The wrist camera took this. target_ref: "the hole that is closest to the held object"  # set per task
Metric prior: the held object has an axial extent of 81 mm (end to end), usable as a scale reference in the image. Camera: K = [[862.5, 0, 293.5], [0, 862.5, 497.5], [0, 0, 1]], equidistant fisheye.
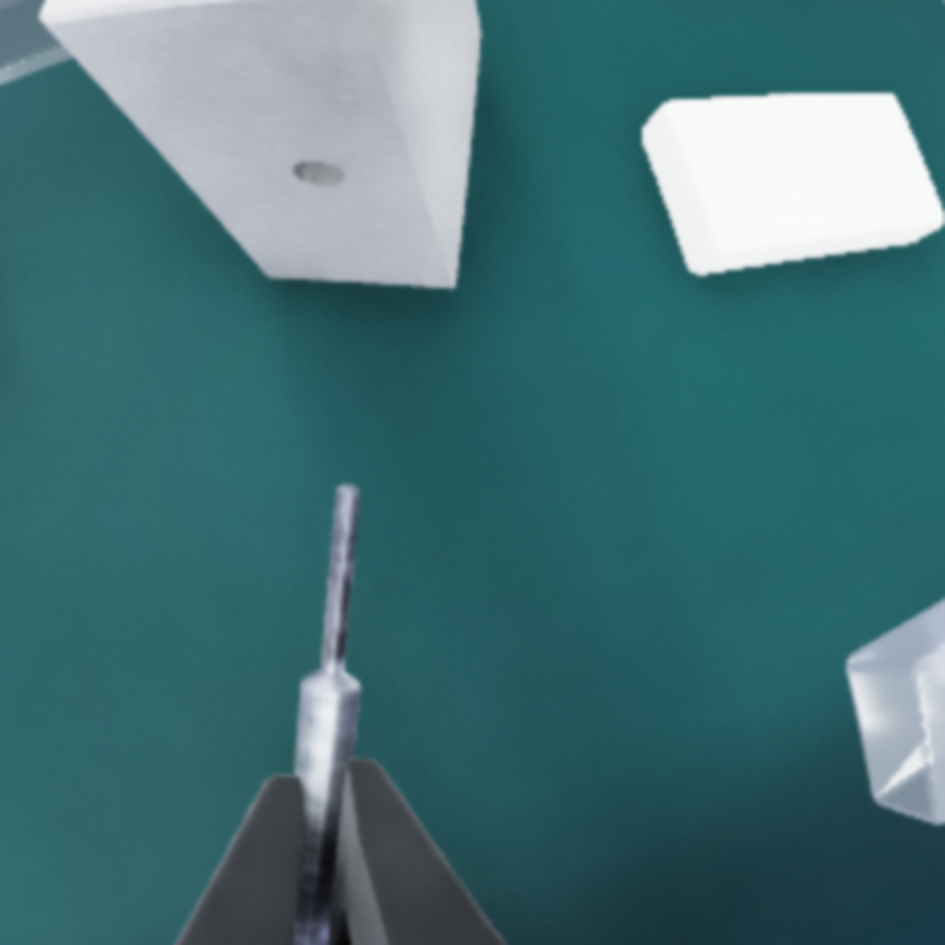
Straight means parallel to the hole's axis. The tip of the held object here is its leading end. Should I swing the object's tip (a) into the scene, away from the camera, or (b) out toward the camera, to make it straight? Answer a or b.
a

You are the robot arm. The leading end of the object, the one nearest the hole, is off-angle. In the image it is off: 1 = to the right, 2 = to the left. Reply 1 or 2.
2

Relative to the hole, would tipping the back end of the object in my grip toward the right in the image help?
No

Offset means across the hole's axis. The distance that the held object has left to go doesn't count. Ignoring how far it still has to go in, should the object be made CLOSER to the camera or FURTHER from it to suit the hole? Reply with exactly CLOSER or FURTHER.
FURTHER

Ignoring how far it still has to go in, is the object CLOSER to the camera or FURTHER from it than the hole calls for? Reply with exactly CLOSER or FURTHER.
CLOSER

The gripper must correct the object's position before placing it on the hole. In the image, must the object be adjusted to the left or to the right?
To the left
